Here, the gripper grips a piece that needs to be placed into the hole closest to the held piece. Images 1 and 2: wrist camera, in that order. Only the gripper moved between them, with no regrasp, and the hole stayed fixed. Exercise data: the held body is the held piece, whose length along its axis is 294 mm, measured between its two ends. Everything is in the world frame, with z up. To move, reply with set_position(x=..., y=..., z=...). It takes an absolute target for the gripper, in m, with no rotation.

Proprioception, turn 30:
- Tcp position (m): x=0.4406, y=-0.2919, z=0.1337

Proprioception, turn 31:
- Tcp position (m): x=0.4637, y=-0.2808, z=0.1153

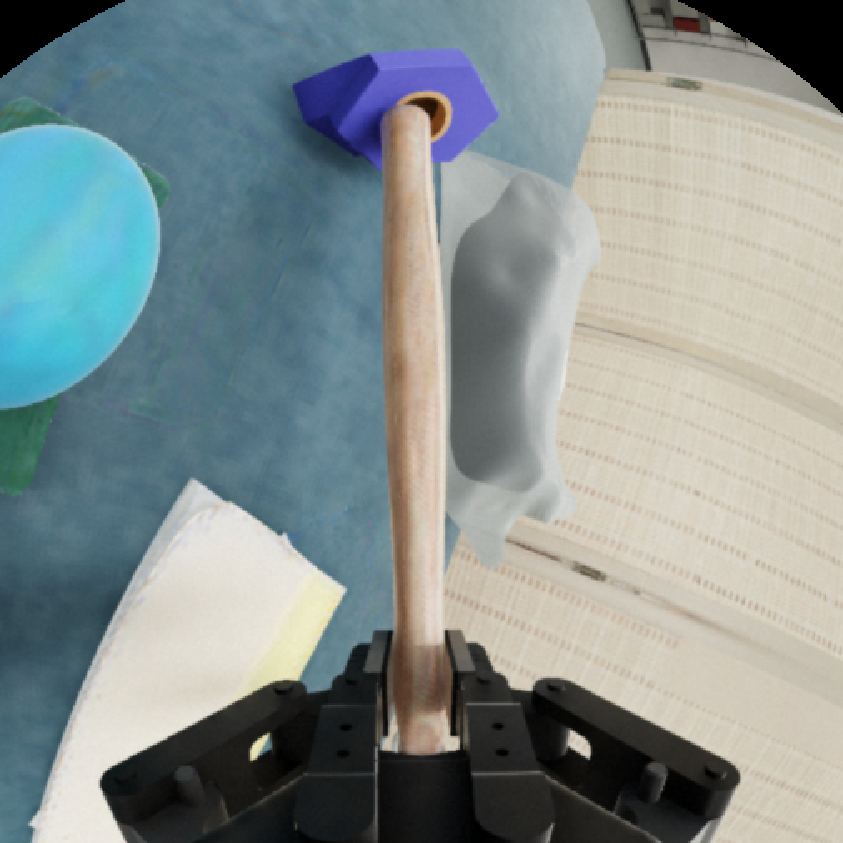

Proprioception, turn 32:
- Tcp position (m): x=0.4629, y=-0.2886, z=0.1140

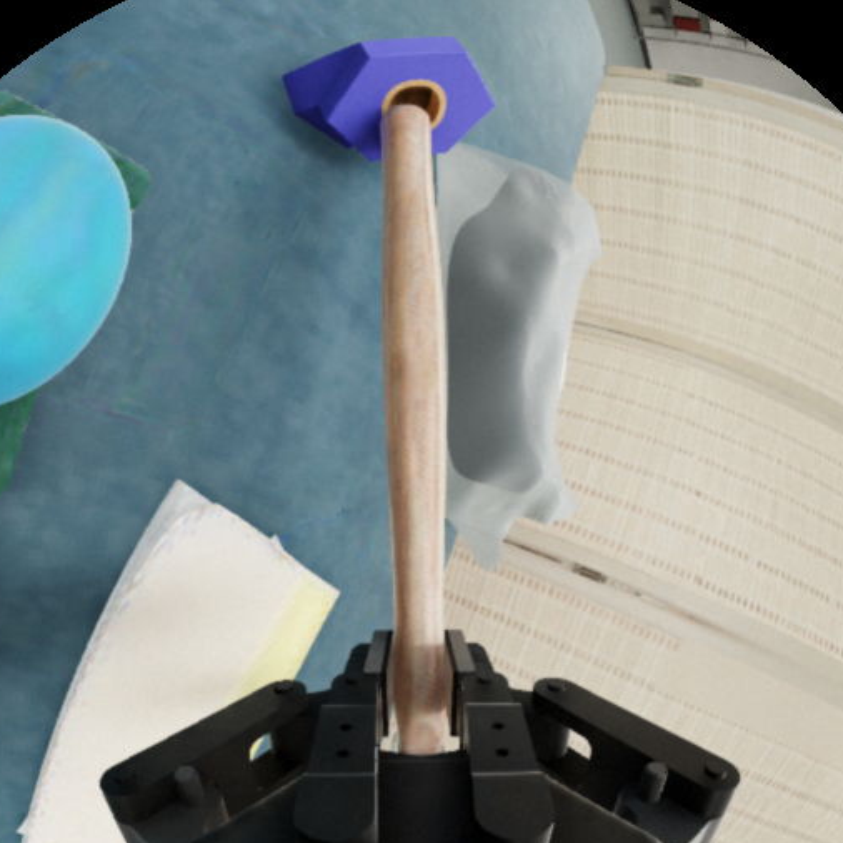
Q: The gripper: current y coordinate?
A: -0.2886 m
